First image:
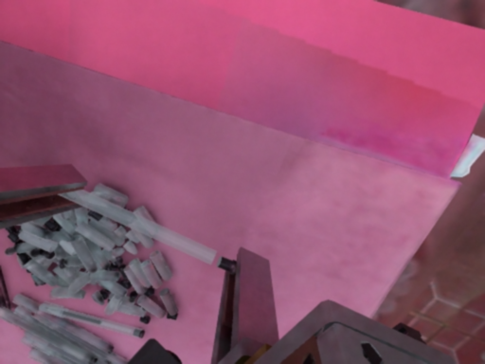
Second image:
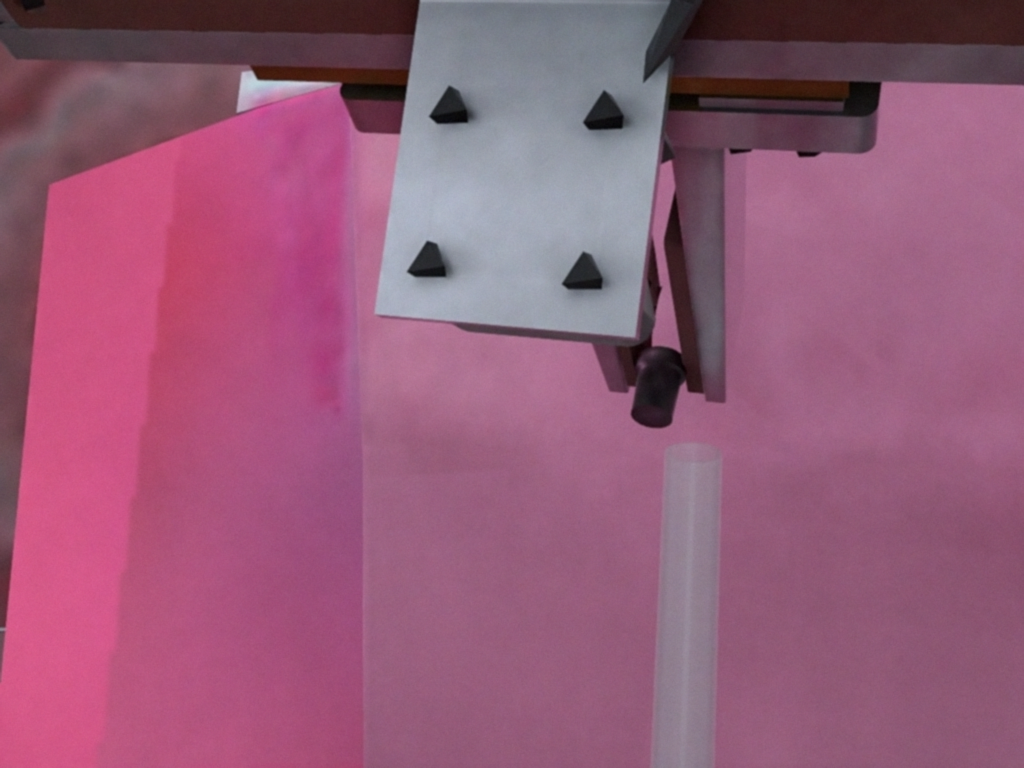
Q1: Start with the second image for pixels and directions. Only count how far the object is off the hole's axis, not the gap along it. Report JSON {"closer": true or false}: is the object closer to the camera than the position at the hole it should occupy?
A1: {"closer": true}

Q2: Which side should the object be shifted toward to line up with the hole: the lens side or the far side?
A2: the far side

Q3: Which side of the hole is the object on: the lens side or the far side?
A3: the lens side

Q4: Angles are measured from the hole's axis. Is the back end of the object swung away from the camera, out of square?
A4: Yes

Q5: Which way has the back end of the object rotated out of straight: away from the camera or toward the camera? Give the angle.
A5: Away from the camera, 9.8°

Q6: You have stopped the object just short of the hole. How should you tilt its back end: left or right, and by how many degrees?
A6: Left, 7.3°

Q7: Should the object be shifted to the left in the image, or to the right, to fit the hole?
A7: It should be shifted to the right.

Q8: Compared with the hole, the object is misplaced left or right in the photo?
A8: Left
